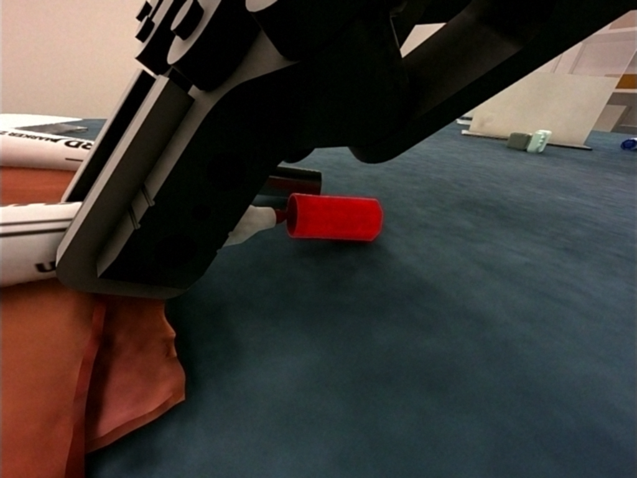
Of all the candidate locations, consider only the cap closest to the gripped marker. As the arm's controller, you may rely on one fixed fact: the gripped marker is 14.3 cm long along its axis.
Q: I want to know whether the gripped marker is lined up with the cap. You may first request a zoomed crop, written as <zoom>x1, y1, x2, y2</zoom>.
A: <zoom>210, 160, 310, 260</zoom>
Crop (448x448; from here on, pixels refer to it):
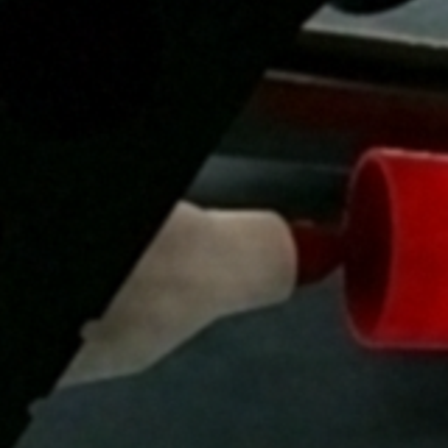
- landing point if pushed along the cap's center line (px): [366, 251]

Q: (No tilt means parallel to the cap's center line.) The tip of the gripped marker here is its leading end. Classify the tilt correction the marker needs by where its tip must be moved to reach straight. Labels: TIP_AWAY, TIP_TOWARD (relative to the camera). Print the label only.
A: TIP_TOWARD

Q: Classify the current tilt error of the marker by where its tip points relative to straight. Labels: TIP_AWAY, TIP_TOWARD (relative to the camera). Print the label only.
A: TIP_AWAY
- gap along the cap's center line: 2 mm
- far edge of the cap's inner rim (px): [344, 246]
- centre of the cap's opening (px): [366, 247]
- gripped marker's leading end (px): [344, 249]

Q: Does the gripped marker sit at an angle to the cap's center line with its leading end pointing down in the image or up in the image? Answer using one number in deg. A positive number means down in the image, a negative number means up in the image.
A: -8

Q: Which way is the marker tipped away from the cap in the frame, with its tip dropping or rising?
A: rising
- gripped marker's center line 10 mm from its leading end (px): [221, 262]
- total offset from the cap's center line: 0 mm
